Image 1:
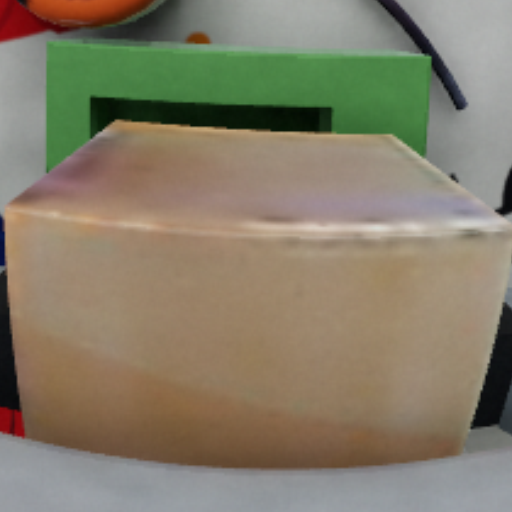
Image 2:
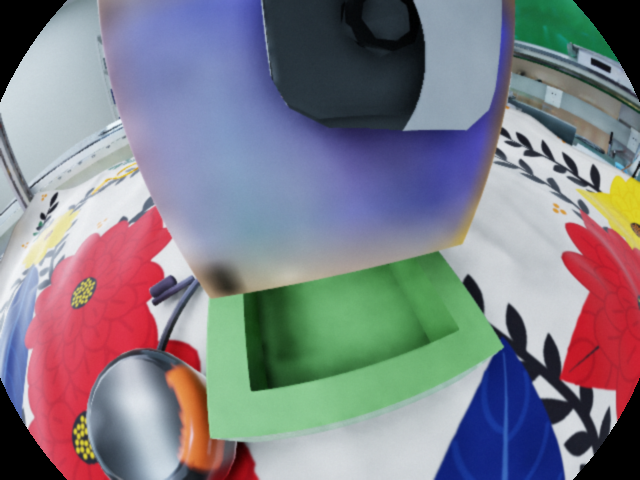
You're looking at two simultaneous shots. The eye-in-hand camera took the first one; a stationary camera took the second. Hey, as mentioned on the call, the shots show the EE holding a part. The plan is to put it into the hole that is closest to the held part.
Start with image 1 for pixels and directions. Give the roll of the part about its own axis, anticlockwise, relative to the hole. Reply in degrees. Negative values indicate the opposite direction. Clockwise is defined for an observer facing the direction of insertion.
-1
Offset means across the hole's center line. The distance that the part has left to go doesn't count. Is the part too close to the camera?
Yes.
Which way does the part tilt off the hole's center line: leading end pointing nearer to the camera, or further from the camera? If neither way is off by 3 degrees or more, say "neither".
neither
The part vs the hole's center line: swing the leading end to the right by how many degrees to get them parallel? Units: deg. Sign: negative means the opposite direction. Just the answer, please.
-1
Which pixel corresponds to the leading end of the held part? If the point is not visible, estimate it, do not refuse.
(246, 259)
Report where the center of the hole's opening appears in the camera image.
(206, 219)
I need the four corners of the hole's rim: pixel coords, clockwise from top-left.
(89, 95), (333, 106), (317, 321), (93, 309)
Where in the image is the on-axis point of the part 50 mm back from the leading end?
(248, 402)
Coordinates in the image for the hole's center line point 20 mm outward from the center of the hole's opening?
(202, 248)
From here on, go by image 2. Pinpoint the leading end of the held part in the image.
(319, 197)
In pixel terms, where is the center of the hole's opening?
(334, 280)
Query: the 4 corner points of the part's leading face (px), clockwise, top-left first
(230, 173), (373, 151), (463, 245), (209, 300)
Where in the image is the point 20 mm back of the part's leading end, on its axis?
(315, 131)
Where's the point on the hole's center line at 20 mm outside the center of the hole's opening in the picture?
(332, 236)
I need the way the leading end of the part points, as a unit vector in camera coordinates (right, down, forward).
[0.06, 0.73, 0.68]
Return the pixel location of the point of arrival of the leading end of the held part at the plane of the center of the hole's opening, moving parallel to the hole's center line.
(324, 260)
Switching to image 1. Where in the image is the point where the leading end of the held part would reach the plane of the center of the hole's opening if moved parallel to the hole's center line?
(244, 218)
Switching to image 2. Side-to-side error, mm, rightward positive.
-3.0 mm
